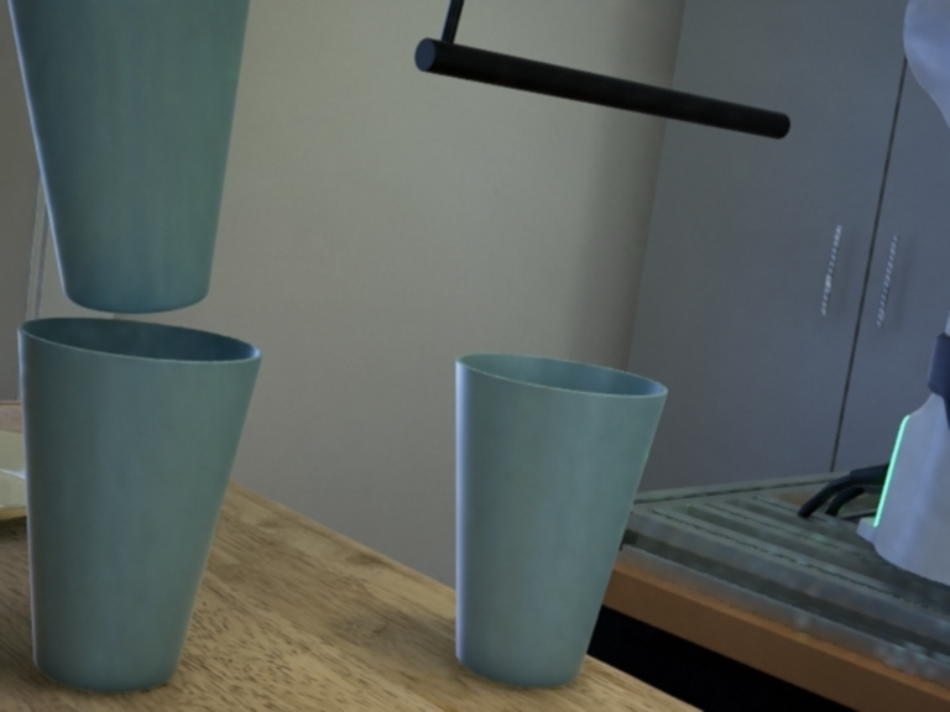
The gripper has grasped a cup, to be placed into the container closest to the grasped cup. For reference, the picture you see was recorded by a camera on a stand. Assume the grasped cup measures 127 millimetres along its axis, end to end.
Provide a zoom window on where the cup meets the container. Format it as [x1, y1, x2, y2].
[0, 60, 560, 620]
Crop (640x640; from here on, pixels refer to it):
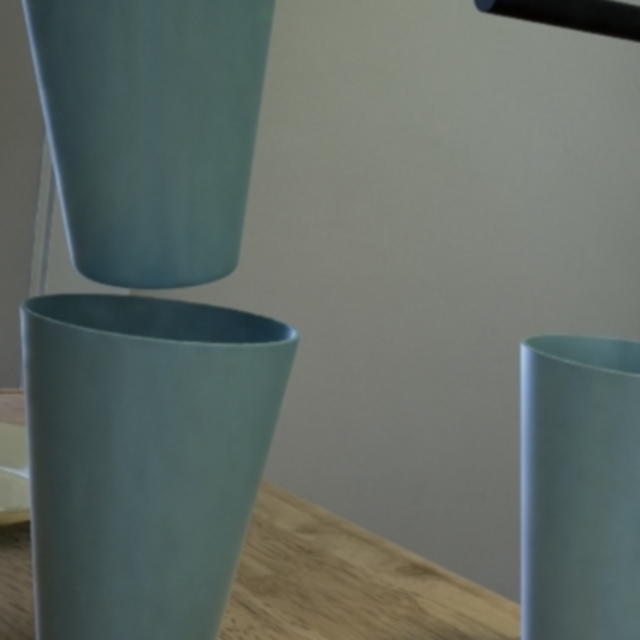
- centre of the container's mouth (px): (163,317)
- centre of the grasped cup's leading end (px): (156,268)
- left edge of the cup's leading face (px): (74,268)
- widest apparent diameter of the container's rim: 271 px
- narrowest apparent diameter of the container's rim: 41 px
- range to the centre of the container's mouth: 54.2 cm
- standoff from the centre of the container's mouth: 13.5 mm
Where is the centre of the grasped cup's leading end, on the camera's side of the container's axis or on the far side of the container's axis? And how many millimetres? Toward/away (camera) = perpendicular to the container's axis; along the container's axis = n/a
Hard to tell from this view: somewhere between 4.0 mm to the far side and 17.0 mm to the far side. I'd look again from closer, or from another side.
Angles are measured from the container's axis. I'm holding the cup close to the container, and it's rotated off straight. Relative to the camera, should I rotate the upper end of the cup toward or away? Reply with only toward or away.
away
